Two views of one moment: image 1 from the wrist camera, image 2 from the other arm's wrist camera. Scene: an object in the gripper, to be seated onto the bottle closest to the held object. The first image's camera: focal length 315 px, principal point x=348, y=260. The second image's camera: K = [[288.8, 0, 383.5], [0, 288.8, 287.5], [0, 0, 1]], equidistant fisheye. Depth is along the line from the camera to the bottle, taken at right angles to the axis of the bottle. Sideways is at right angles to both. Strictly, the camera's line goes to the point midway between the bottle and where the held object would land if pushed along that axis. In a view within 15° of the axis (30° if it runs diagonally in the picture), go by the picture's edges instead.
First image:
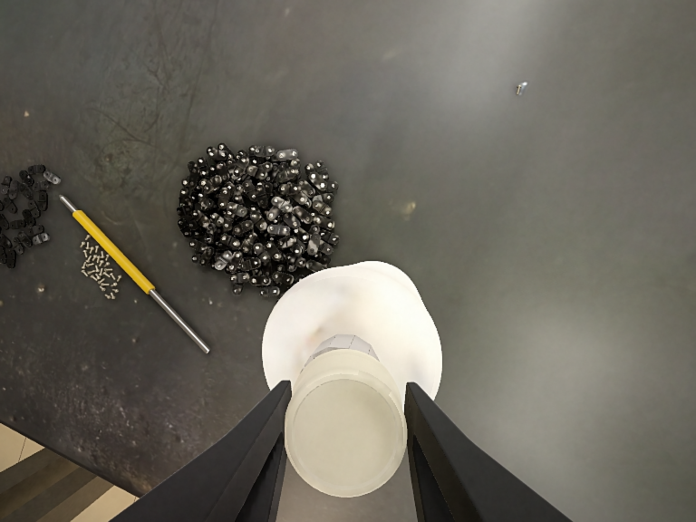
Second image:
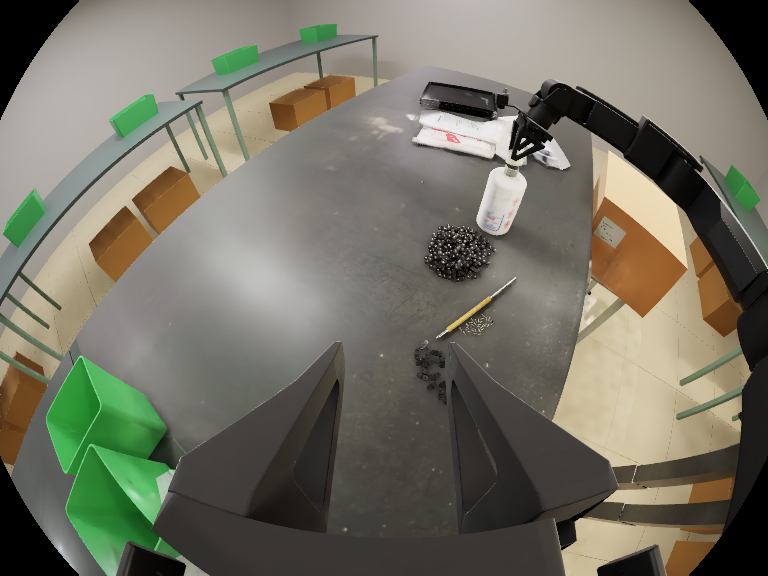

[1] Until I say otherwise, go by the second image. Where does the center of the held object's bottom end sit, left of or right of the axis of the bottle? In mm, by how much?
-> right, 0.9 mm
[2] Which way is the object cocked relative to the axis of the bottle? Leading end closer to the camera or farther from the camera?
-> closer
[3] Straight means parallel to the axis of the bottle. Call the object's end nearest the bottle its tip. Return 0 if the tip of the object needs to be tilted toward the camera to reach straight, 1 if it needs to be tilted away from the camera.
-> 1
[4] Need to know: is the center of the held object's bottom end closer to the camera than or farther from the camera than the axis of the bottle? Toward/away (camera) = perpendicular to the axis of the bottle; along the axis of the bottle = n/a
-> farther
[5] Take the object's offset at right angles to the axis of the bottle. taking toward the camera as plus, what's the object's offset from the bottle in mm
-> -5.2 mm
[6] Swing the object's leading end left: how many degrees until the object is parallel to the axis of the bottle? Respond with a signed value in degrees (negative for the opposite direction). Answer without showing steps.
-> 8
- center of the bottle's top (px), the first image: x=337, y=386
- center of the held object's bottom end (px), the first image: x=346, y=402
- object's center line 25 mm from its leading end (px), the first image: x=344, y=433
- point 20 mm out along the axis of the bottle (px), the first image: x=326, y=411
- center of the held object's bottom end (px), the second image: x=514, y=162
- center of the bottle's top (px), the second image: x=512, y=166
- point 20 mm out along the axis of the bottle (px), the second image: x=514, y=159
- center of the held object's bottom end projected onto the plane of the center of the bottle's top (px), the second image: x=513, y=165
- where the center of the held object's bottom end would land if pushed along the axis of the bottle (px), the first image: x=349, y=393
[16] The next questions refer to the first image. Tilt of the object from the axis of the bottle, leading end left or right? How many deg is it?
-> left, 5 deg
